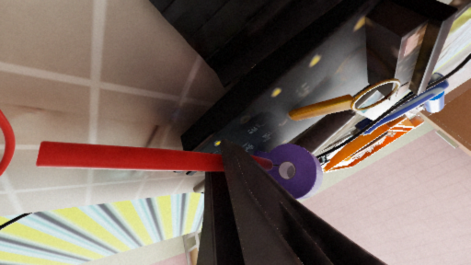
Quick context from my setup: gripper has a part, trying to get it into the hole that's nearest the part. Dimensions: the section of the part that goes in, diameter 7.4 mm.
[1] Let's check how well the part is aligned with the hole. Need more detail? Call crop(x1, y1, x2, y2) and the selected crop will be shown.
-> crop(220, 110, 320, 210)
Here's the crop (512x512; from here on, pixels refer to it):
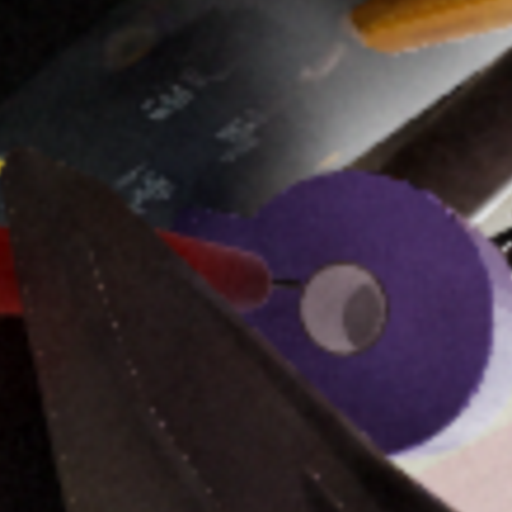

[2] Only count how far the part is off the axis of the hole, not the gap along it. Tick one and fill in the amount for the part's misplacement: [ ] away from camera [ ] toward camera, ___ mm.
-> Away from camera, 5.6 mm

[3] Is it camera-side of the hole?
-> No.

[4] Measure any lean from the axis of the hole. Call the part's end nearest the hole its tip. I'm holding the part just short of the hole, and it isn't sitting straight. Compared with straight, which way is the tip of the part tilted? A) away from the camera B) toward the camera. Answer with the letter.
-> B

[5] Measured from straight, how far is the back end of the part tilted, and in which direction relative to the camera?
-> 3°, away from the camera

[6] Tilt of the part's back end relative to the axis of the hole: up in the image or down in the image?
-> Down

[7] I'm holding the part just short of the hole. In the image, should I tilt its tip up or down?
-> Down
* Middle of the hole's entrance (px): (342,308)
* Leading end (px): (300,284)
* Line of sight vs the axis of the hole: 21°
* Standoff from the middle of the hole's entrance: 1.9 mm
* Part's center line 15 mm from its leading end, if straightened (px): (251,268)
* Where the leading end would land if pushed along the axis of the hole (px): (306,286)
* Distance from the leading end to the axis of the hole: 5.7 mm
